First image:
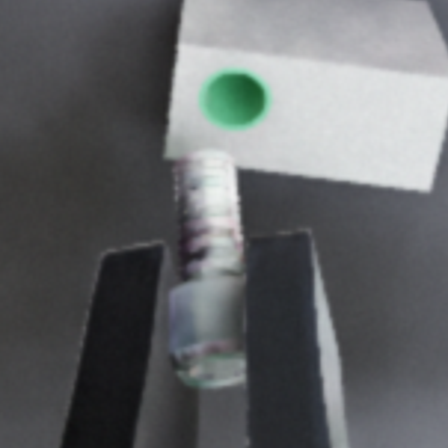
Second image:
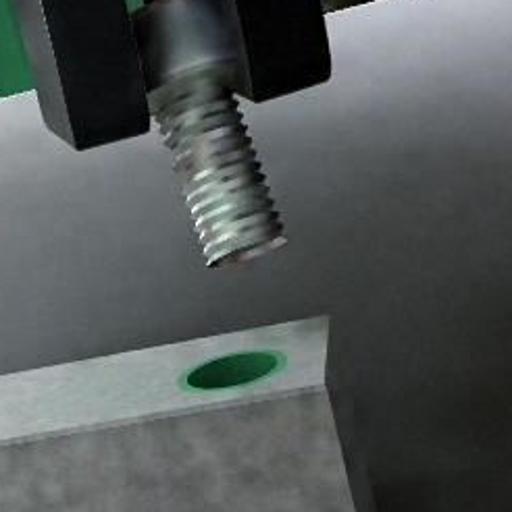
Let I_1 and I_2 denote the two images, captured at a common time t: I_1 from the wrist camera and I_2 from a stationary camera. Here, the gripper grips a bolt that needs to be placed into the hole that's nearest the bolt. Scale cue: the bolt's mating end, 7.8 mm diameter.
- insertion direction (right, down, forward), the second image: [0.28, 0.92, 0.27]
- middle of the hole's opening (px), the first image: (235, 99)
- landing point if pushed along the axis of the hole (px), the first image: (207, 120)
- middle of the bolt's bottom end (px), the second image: (247, 252)
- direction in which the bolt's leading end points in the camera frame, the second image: [0.30, 0.94, -0.17]
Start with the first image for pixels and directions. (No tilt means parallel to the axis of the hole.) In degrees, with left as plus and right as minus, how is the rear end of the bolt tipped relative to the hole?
-7°
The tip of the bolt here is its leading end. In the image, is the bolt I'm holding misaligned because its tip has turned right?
No
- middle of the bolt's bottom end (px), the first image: (204, 165)
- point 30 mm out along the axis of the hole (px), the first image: (231, 260)
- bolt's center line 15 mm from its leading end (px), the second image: (194, 104)
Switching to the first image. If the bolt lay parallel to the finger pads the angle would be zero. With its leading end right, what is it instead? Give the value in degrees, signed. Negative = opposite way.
-1
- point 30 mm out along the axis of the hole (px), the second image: (156, 60)
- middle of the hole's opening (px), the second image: (231, 370)
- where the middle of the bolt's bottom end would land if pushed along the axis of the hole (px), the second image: (270, 349)
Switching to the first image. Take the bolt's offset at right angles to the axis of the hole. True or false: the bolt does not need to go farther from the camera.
True
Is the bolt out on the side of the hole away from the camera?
Yes
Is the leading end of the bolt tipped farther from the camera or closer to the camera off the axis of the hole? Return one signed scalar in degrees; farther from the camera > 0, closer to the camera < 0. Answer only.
-24
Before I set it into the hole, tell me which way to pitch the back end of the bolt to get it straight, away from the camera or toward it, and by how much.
Toward the camera by 24°
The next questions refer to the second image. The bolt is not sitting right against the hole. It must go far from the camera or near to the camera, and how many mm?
Near to the camera, by 3.5 mm.
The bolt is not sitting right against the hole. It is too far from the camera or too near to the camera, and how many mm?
Too far from the camera, by 3.5 mm.
